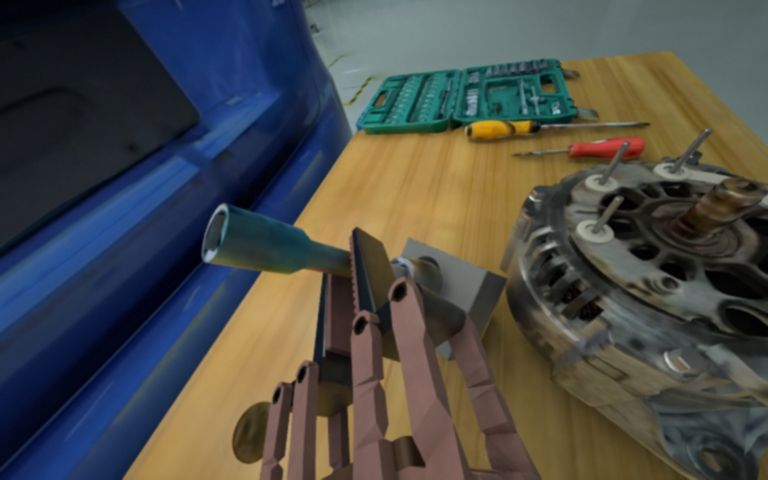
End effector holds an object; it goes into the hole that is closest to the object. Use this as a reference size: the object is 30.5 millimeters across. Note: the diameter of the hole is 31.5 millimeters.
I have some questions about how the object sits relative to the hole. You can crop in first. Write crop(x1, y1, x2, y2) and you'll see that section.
crop(280, 210, 500, 430)
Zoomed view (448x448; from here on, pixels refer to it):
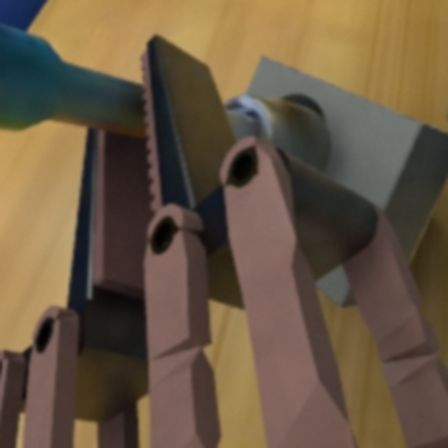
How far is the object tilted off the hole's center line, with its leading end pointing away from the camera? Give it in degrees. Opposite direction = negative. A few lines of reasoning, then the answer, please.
If it were straight, the object would be seen about 36° from end-on
It's seen about 32° from end-on
Its back end leans 36 - 32 = 4° nearer to the camera, so its leading end points further from the camera
Answer: 4
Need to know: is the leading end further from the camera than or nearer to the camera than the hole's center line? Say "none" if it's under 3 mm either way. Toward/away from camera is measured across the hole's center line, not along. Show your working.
Leading end at (296, 145), hole at (292, 132)
Gap along the axis ≈ 3.7 mm
Pushed straight in, it lands at (301, 146)
Its miss has a component of 12.1 px nearer to the camera
Scale that way ≈ 2.09 px/mm
Offset = 12.1 / 2.09 = 5.8 mm
Answer: nearer
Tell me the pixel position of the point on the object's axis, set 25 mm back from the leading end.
(258, 138)
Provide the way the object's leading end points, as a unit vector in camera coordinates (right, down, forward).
[0.65, 0.23, 0.72]
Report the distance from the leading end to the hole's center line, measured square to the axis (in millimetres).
7.4
